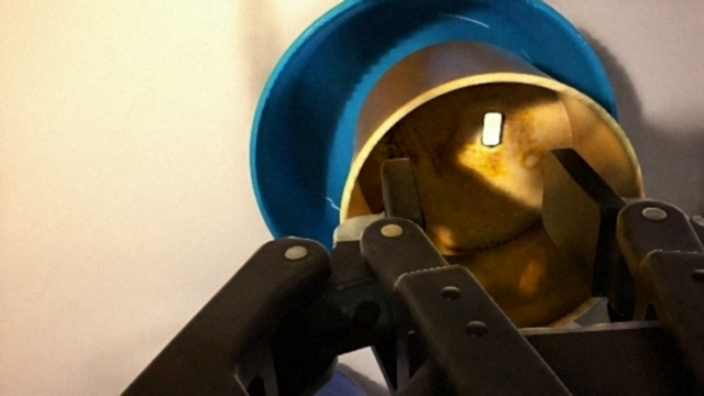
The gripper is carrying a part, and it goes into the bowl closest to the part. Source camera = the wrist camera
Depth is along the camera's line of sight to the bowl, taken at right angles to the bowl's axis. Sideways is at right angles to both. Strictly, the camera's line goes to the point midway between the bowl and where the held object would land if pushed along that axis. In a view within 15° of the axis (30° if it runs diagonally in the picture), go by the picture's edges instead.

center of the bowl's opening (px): (433, 167)
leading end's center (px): (456, 145)
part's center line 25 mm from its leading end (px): (469, 176)
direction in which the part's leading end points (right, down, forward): [0.00, -0.42, 0.91]
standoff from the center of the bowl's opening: 2 mm
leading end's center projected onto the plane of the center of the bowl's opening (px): (455, 143)
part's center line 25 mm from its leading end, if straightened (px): (469, 179)
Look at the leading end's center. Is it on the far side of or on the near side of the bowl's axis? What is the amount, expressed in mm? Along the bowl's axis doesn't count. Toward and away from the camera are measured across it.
6 mm to the near side
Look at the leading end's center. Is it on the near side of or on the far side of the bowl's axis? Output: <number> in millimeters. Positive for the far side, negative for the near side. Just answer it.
-6
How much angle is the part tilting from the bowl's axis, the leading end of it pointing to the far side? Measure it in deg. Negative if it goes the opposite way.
1.5
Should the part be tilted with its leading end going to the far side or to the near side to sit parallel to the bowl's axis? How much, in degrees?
1.5 degrees to the near side
